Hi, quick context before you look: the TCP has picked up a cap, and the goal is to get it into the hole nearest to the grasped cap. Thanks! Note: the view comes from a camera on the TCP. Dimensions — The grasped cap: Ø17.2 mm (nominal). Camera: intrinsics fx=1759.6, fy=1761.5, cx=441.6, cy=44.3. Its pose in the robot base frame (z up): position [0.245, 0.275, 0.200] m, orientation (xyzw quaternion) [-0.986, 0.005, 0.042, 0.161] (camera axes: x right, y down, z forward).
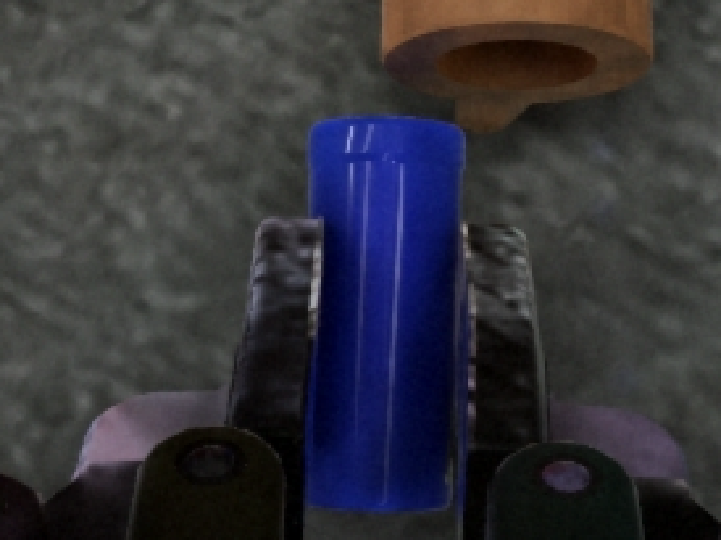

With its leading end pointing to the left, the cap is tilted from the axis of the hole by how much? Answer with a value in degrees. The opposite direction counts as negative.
-1
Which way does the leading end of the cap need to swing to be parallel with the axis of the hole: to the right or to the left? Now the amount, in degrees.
left, 1 degree
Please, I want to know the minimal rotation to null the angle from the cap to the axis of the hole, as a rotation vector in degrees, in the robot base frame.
[-7, 0, 2]
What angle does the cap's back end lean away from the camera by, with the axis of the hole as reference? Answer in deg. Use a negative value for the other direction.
+7
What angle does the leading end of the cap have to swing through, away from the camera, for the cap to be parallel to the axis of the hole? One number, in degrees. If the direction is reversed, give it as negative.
+7
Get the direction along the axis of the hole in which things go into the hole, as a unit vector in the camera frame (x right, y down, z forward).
[0.00, -0.95, 0.32]
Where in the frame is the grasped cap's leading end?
[387, 126]
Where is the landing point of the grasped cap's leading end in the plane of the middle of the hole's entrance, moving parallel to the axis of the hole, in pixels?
[388, 65]
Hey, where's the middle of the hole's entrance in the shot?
[516, 65]
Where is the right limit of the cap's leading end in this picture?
[465, 128]
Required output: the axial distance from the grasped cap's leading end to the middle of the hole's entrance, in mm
7.1 mm
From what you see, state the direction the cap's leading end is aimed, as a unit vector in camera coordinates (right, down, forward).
[0.02, -0.98, 0.20]
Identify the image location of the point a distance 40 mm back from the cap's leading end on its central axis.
[376, 503]
